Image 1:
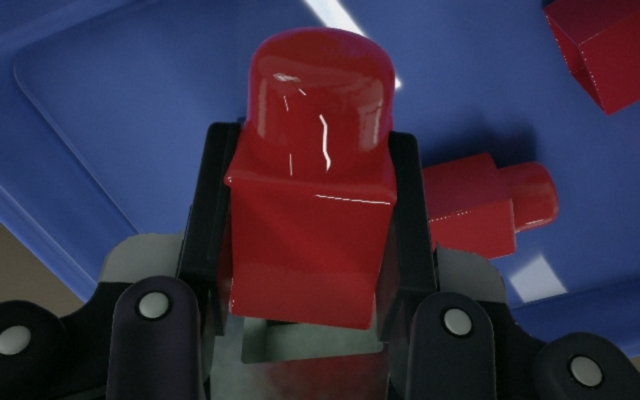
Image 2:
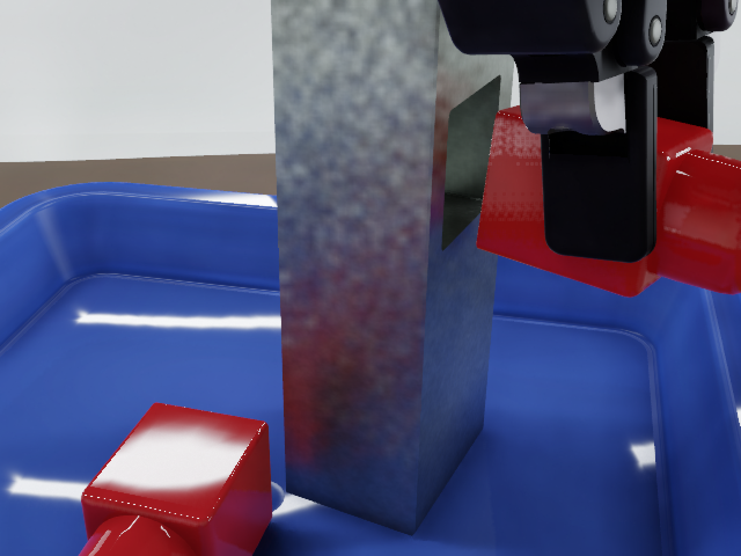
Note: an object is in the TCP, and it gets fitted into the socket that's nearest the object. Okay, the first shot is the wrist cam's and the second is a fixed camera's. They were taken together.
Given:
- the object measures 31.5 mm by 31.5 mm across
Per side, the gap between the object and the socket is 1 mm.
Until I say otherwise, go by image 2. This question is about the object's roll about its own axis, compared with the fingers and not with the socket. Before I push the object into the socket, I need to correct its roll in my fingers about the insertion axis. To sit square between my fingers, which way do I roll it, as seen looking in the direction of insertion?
Counterclockwise
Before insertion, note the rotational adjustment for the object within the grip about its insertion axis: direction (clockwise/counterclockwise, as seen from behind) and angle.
Counterclockwise, 5.1°
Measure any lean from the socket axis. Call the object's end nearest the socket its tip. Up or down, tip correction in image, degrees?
Down 4.6°
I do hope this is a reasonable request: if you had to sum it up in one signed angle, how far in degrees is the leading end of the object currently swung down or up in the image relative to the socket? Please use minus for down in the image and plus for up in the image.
+4.6°
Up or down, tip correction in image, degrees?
Down 4.6°
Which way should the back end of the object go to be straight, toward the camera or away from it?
Away from the camera, by 8.7°.
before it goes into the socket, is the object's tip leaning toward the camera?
no
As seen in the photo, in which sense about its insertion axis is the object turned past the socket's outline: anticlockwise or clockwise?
clockwise
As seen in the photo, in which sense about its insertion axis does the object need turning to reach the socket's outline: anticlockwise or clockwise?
anticlockwise
